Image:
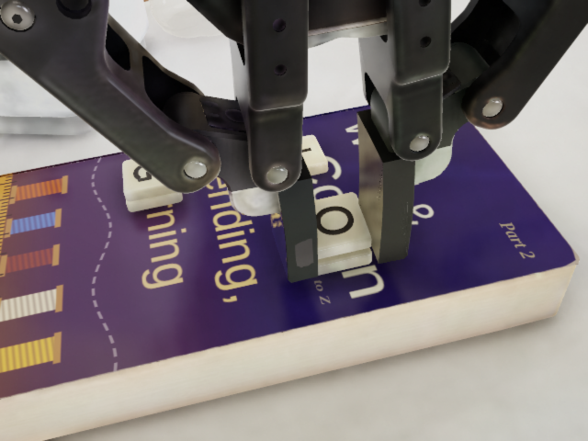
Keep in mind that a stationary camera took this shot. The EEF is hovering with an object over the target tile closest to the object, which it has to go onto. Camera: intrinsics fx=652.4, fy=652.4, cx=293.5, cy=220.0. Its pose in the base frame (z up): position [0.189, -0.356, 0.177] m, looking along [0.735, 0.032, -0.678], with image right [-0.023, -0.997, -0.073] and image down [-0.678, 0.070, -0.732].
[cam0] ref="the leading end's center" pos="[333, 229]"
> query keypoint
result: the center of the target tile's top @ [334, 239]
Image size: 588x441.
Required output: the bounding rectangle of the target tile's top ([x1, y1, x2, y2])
[296, 212, 373, 267]
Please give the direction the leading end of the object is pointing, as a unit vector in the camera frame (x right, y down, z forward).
[0.05, 0.61, 0.79]
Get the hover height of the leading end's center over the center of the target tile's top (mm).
6.2
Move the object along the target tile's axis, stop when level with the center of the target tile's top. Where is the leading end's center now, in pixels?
[334, 243]
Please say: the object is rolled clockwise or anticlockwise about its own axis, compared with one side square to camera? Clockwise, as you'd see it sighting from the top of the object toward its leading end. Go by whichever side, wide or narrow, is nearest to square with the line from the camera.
Anticlockwise
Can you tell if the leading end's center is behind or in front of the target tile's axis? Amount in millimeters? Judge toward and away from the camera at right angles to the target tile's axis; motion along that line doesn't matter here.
2.0 mm in front
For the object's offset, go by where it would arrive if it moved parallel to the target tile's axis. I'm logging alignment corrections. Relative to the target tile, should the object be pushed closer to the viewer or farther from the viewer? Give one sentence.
It should be pushed farther from the viewer.
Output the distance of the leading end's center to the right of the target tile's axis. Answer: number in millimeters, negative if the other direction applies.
0.0
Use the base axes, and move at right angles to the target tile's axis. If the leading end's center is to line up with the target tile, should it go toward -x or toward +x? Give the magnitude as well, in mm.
2.0 mm +x
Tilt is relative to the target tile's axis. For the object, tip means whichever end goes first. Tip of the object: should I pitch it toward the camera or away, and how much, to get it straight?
Toward, 9°
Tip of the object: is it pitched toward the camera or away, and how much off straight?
Away, 9°
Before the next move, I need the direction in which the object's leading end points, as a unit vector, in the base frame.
[0.17, 0.02, -0.99]
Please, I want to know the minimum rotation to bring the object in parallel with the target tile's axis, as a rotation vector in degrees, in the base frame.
[-1, 10, 0]
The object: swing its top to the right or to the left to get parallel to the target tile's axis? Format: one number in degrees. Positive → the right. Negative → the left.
-2
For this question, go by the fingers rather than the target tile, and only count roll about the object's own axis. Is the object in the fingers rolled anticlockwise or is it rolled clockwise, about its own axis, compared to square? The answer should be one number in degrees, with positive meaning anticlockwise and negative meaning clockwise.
1
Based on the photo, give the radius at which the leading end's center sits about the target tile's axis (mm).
2.0
